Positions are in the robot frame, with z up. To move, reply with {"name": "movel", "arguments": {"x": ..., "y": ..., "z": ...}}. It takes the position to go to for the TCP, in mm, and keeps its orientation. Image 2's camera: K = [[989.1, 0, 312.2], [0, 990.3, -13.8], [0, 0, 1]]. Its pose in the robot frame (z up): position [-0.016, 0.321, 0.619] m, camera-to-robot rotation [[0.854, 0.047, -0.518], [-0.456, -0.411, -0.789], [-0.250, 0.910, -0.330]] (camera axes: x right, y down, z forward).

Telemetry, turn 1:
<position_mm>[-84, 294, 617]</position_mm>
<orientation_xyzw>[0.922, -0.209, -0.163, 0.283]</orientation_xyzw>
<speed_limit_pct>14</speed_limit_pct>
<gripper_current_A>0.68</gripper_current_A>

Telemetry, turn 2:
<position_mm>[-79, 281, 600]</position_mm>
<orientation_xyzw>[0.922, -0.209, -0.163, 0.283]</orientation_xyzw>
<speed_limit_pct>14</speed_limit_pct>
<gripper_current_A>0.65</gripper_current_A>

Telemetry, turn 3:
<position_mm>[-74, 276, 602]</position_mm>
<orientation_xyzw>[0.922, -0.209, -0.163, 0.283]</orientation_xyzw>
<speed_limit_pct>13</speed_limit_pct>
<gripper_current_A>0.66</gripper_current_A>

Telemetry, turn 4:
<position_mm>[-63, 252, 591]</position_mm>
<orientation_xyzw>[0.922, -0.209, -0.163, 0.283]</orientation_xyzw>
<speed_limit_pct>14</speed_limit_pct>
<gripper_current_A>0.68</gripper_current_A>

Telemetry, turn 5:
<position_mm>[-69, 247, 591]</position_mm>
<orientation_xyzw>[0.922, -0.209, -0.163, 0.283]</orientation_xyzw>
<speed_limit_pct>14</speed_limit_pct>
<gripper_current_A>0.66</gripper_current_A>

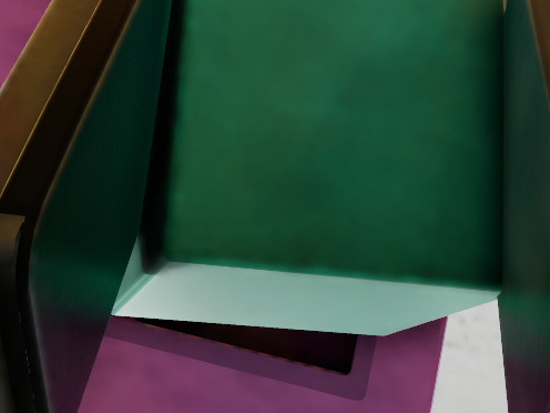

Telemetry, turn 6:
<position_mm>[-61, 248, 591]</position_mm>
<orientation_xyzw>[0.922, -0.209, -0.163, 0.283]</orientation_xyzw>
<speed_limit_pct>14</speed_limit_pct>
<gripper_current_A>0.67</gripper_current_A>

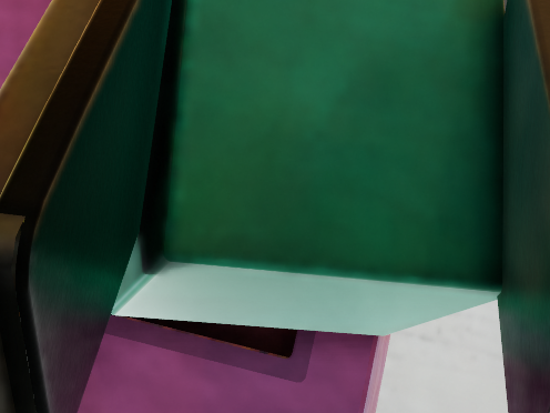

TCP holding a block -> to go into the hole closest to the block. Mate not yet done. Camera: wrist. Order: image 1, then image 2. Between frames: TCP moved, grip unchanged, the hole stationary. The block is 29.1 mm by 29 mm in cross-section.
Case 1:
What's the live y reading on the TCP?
248
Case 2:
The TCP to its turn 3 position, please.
{"name": "movel", "arguments": {"x": -74, "y": 276, "z": 602}}
